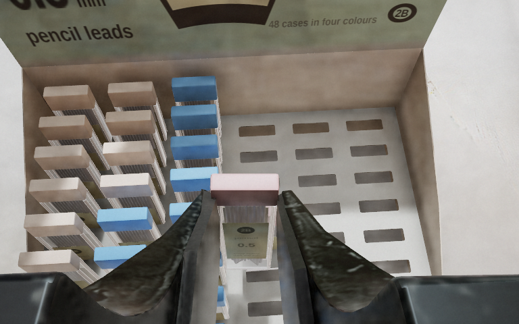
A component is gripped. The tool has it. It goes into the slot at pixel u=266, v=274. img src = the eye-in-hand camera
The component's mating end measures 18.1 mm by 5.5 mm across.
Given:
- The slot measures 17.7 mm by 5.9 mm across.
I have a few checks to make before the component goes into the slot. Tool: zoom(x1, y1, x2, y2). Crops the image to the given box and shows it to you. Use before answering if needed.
zoom(170, 180, 310, 320)
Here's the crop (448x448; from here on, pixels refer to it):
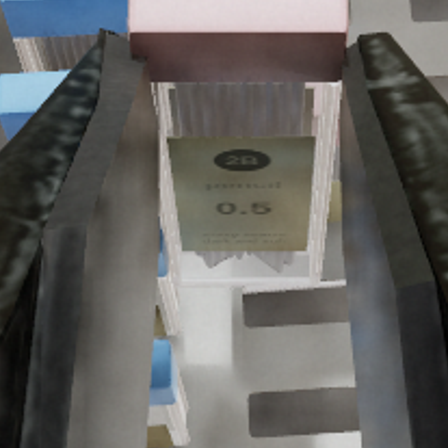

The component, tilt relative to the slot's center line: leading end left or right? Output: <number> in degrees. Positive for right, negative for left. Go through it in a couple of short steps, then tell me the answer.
Leading end at (245, 266)
50 mm back along its center line: (241, 110)
If it were straight, that would be at (235, 120)
The difference has a component of 5.6 px right
At about 10.52 px/mm, that's 5.6 / 10.52 = 0.5 mm
Its back end leans asin(0.5 / 50) = 1° that way, so its leading end points left
So: -1

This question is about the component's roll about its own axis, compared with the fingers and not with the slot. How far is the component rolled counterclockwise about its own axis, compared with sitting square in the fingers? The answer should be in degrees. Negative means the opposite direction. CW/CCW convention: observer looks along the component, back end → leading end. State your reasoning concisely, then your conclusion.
Across its leading end, its midline runs from (171, 266) to (319, 266)
Square in the fingers, that would run from (171, 267) to (319, 264)
So it's rolled about 1° clockwise
So: -1

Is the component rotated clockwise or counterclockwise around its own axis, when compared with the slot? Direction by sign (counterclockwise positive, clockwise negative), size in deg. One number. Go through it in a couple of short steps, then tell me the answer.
Across its leading end, its midline runs from (171, 266) to (319, 266)
Matched to the slot, that would run from (171, 270) to (319, 262)
So it's rolled about 3° clockwise
So: -3

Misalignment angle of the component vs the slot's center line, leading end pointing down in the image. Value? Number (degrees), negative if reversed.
1

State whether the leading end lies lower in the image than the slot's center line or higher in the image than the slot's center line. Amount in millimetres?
0.4 mm lower
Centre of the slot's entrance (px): (309, 302)
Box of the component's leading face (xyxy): [170, 244, 320, 288]
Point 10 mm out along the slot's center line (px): (310, 282)
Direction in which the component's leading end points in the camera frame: [-0.01, 0.47, 0.88]
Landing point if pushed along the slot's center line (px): (248, 305)
